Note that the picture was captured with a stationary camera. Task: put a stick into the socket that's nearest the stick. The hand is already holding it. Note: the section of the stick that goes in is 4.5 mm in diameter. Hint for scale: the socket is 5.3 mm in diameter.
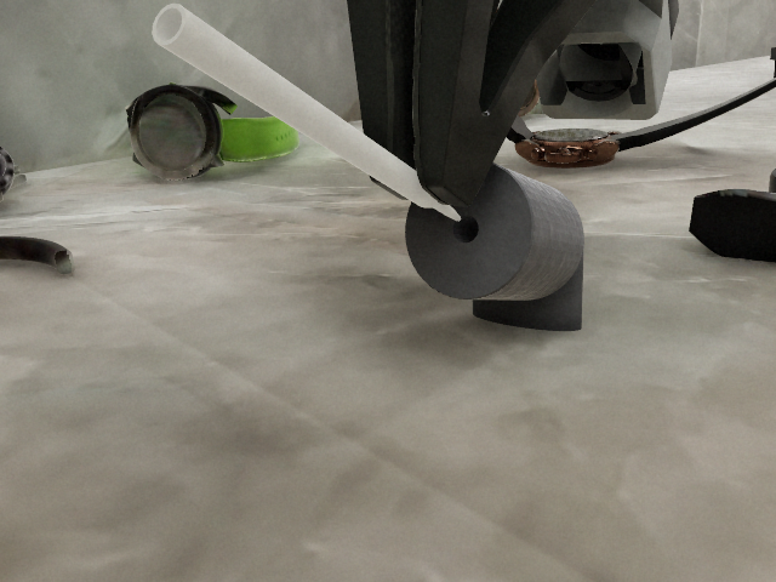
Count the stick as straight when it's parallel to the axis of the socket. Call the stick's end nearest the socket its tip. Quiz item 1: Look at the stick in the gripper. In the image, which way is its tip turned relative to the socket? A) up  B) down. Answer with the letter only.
B
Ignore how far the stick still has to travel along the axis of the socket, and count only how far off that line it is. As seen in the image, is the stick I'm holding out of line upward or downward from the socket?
upward
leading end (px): (459, 218)
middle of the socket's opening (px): (465, 229)
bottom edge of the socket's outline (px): (462, 242)
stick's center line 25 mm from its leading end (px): (398, 179)
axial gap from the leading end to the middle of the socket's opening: 3 mm
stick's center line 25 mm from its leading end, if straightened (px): (393, 204)
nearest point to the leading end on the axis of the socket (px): (459, 227)
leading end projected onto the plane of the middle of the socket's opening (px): (465, 220)
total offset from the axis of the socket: 2 mm
